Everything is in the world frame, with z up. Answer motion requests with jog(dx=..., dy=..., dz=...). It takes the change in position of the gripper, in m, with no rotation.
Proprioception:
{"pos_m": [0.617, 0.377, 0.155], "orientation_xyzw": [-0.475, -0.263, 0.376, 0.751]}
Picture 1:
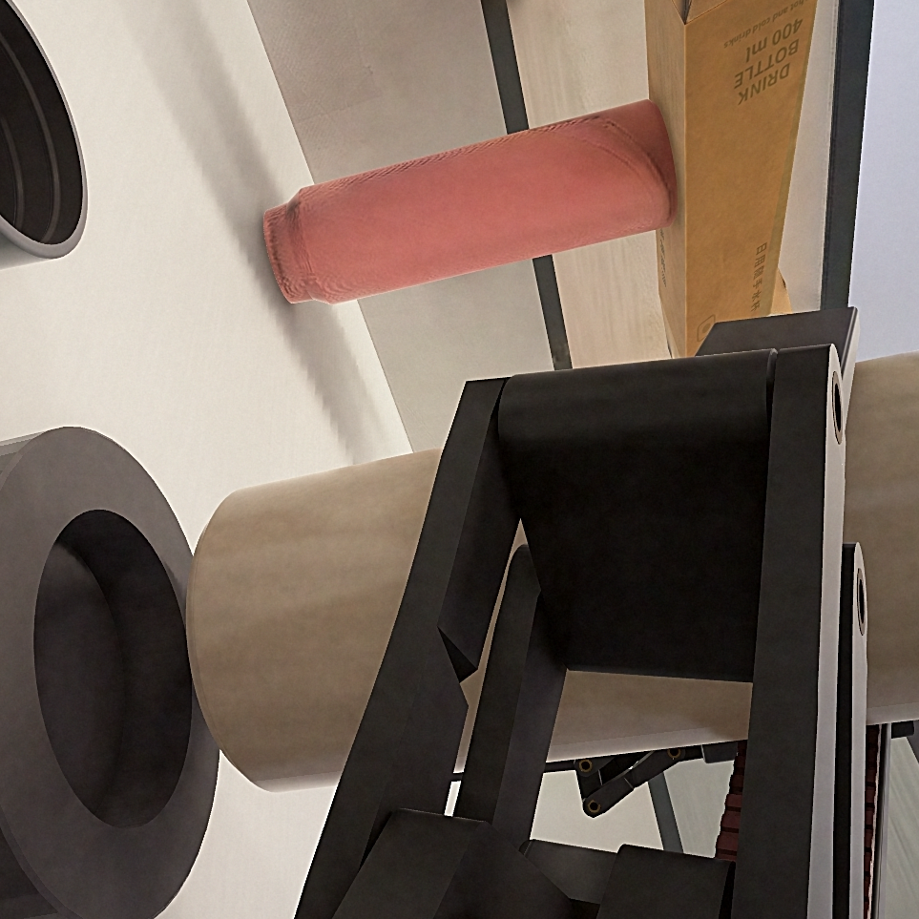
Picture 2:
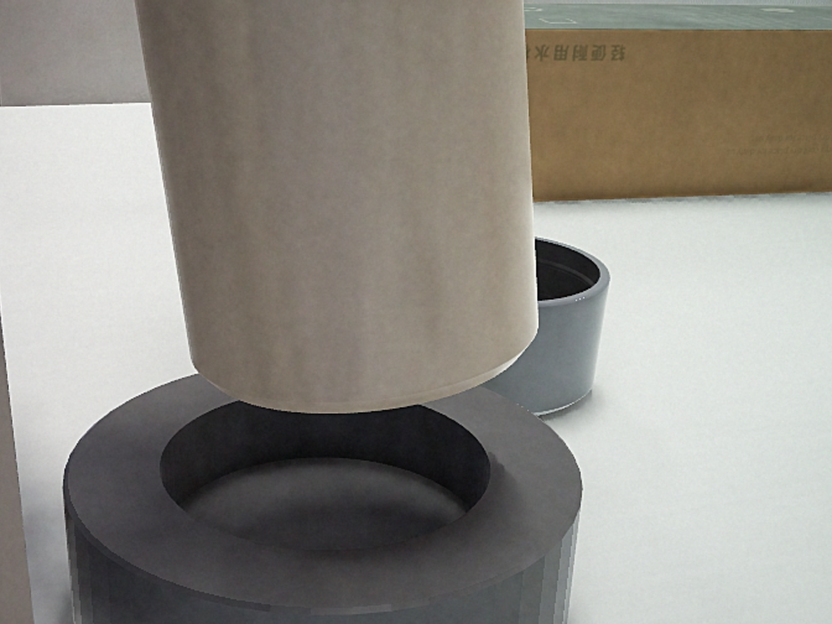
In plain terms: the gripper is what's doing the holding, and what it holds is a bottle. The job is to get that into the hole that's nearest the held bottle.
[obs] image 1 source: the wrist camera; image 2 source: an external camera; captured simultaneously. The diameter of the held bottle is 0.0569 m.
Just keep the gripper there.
jog(dx=0.000, dy=0.000, dz=0.000)
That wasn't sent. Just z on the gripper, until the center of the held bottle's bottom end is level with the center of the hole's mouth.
jog(dx=0.000, dy=0.000, dz=-0.024)
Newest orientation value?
[-0.475, -0.263, 0.376, 0.751]
